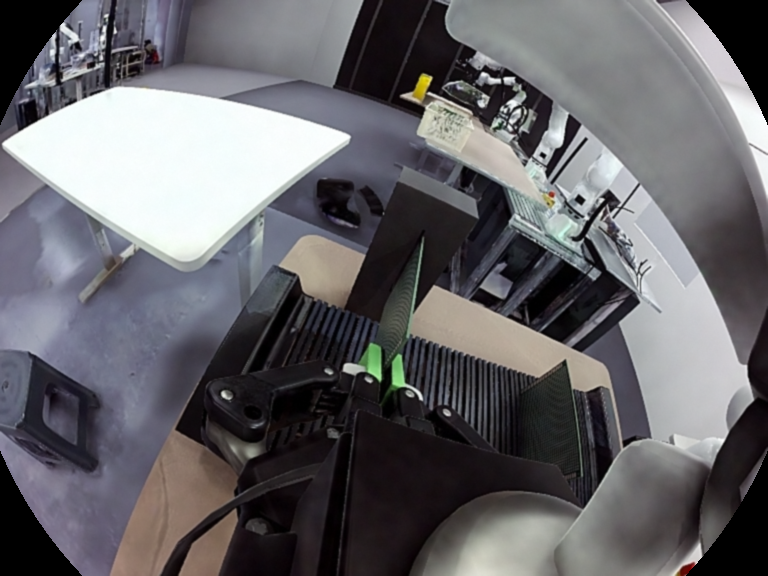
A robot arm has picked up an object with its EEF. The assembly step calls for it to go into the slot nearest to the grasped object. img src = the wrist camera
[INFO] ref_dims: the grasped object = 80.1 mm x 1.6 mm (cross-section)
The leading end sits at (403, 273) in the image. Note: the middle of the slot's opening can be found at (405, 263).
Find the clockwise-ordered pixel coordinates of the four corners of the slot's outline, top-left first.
(422, 229), (425, 230), (391, 292), (388, 291)
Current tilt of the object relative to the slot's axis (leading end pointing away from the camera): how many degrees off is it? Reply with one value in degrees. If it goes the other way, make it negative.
9
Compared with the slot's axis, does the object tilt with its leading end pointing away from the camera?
yes
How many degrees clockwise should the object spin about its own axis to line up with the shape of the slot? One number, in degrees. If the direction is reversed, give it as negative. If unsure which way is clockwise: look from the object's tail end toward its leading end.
-1
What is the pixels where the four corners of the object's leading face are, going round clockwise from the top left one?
(422, 236), (424, 237), (386, 304), (385, 303)
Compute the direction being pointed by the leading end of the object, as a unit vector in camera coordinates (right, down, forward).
[0.18, -0.55, 0.82]
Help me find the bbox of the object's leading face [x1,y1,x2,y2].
[385, 236, 424, 304]
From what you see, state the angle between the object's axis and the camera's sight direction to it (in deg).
31°
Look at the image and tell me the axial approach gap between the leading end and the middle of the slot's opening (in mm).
11.4 mm
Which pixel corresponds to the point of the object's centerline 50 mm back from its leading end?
(395, 307)
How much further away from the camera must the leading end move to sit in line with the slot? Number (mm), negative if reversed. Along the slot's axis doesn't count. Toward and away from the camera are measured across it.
-1.9
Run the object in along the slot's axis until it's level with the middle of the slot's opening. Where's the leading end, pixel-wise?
(405, 265)
